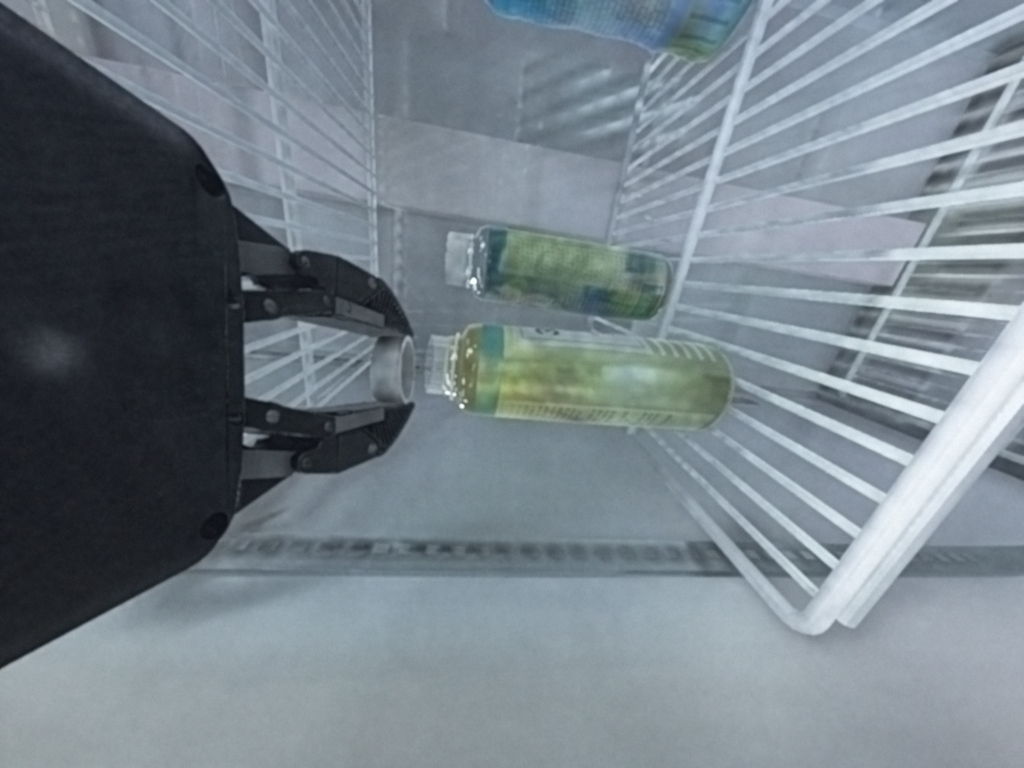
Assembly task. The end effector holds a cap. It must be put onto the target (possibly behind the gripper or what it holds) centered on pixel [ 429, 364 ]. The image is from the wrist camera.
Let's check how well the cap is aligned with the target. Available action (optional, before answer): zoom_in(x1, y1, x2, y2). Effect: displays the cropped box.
zoom_in(320, 300, 460, 440)
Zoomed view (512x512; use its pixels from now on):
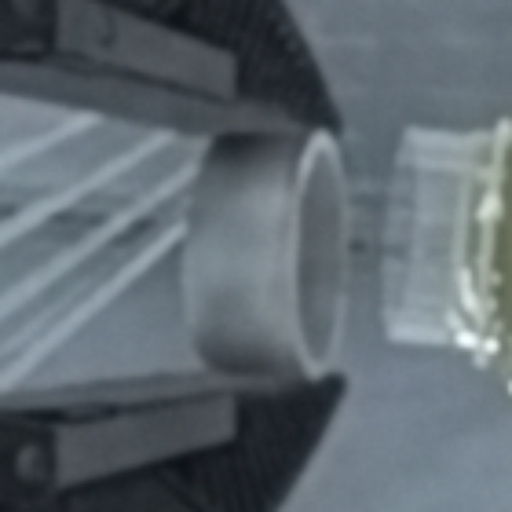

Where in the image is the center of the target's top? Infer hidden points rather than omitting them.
(400, 234)

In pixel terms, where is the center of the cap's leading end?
(322, 256)

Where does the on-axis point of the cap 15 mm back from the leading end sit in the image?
(225, 252)

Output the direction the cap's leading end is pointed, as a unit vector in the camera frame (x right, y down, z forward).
[0.99, 0.03, 0.13]

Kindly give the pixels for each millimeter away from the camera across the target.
0.9

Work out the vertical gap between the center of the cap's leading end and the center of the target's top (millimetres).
12.2 mm

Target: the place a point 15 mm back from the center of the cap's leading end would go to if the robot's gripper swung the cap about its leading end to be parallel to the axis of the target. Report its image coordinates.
(225, 247)

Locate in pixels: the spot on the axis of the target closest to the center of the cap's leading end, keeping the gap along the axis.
(322, 226)

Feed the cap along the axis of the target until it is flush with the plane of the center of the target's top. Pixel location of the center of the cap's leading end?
(400, 263)

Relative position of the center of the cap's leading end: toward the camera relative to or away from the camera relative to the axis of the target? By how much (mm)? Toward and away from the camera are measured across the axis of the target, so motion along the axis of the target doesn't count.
Hard to tell from this view: probably between 10.0 mm toward and 7.0 mm away. I'd look again from closer, or from another side.

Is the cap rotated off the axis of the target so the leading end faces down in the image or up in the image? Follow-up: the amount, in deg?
Up, 3°

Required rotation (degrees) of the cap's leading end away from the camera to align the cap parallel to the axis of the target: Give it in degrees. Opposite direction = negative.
0

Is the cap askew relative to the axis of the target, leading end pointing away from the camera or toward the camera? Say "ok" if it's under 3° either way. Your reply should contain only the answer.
ok

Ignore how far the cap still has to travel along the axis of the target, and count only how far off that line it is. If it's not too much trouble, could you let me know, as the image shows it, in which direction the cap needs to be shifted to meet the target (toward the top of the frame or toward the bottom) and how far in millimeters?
Toward the top of the frame, 4.7 mm

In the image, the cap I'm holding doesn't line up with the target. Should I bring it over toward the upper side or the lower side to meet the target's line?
upper
